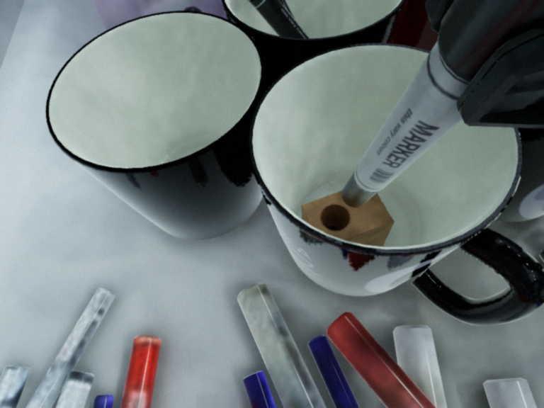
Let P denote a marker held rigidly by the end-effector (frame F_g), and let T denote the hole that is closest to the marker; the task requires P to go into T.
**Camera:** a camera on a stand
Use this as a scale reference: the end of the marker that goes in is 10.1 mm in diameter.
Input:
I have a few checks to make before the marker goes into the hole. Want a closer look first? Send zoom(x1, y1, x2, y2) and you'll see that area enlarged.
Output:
zoom(240, 100, 420, 280)
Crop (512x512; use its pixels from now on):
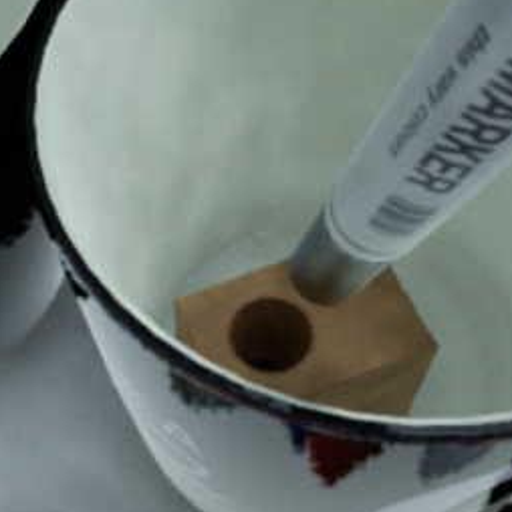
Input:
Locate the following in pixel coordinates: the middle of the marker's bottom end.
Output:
(325, 270)
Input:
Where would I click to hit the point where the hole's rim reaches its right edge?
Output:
(312, 341)
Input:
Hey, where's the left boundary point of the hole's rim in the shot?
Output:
(229, 327)
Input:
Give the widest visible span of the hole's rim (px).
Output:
83
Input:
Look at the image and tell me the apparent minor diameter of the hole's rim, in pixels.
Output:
73
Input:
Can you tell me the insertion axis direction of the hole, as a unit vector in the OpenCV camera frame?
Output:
[0.09, 0.48, 0.87]
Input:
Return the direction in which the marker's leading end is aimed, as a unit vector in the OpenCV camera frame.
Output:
[0.04, 0.19, 0.98]
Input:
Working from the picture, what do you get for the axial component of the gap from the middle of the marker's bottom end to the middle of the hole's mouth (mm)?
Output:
29
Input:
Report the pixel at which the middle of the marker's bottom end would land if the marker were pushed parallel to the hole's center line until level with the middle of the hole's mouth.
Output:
(305, 360)
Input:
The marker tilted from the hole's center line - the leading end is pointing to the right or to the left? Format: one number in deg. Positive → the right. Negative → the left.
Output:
-7
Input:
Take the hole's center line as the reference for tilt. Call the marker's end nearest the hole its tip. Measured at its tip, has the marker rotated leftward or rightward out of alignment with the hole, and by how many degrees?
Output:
Leftward, 7°
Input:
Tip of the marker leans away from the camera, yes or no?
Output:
Yes
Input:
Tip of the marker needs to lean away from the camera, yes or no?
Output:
No
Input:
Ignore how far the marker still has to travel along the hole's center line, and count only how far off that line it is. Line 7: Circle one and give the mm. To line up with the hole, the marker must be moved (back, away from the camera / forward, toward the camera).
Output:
Back, away from the camera, 4 mm
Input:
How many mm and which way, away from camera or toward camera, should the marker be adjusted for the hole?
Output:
4 mm away from the camera.
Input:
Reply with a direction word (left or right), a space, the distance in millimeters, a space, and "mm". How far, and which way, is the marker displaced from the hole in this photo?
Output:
right 6 mm
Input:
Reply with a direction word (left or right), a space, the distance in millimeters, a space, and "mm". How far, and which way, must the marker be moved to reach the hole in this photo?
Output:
left 6 mm
